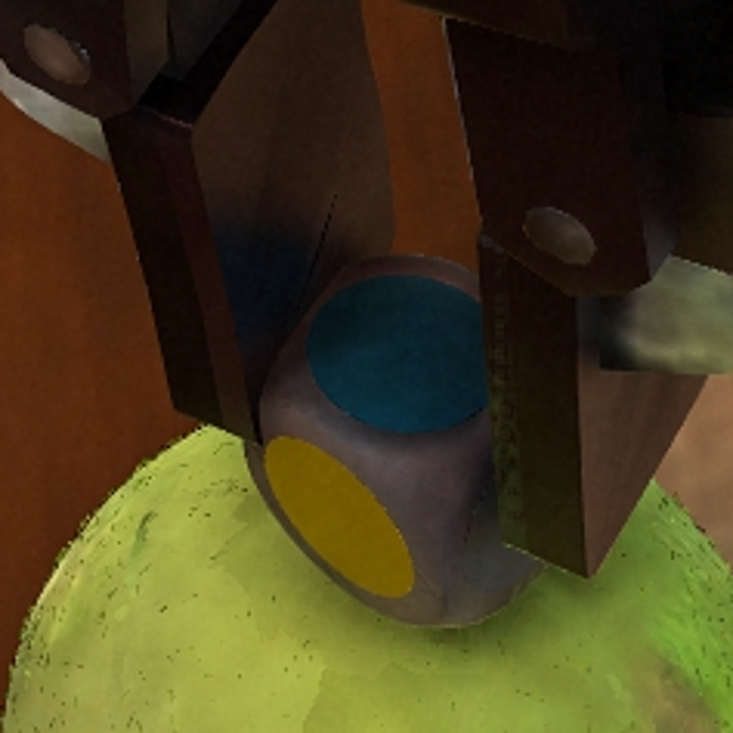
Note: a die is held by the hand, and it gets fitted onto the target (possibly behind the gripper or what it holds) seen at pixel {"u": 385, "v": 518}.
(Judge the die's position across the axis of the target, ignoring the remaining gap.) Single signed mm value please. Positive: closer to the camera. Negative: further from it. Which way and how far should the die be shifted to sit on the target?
-1
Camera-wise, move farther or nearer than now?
Farther
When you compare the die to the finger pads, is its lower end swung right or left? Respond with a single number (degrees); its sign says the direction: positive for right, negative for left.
1
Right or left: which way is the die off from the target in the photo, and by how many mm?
Right, 3 mm
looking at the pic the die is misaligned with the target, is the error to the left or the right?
to the right
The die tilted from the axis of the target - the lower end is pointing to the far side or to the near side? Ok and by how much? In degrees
Far side, 1°
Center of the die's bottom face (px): (431, 520)
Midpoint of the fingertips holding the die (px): (442, 398)
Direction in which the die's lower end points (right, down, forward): [0.03, 0.68, 0.73]
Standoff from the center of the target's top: 1 mm
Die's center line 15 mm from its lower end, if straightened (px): (427, 389)
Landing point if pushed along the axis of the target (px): (432, 530)
